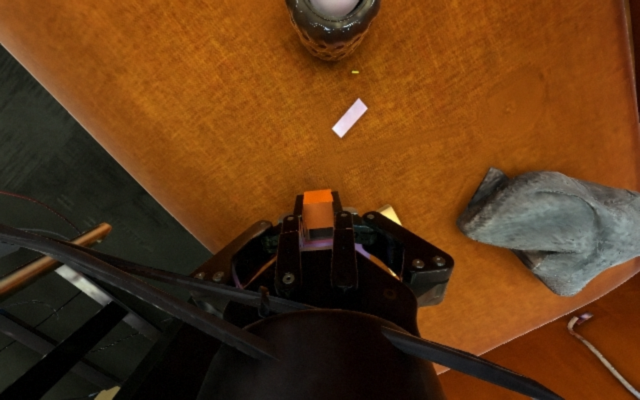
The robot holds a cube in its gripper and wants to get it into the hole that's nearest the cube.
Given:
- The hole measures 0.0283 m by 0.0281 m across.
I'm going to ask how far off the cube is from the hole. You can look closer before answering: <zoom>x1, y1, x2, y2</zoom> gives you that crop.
<zoom>290, 180, 390, 280</zoom>
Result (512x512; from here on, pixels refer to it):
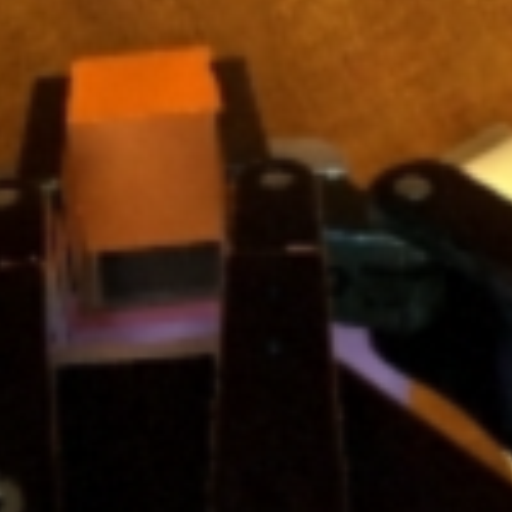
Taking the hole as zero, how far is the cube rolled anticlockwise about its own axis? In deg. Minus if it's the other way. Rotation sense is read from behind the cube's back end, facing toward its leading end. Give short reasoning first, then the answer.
Across its leading end, its midline runs from (88, 214) to (225, 200)
Matched to the hole, that would run from (88, 214) to (225, 199)
So it's rolled about 1° clockwise
Answer: -1
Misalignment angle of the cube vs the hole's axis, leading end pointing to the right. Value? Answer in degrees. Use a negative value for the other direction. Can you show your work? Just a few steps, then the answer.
Leading end at (156, 207)
20 mm back along its center line: (145, 109)
If it were straight, that would be at (145, 105)
The difference has a component of 0.8 px to the left
At about 5.75 px/mm, that's 0.8 / 5.75 = 0.1 mm
Its back end leans asin(0.1 / 20) = 0° that way
Answer: 0
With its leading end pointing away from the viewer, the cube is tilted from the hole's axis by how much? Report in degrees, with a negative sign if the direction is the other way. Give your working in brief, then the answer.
If it were straight, the cube would be seen about 63° from end-on
It's seen about 58° from end-on
Its back end leans 63 - 58 = 5° toward the viewer, so its leading end points away from the viewer
Answer: 5
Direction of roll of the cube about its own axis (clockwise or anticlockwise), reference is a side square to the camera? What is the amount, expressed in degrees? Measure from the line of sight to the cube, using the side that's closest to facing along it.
Clockwise, 1°
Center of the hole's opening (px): (165, 259)
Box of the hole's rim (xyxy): [90, 218, 248, 307]
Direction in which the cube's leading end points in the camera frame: [0.10, 0.89, 0.44]
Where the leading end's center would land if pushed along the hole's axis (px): (163, 271)
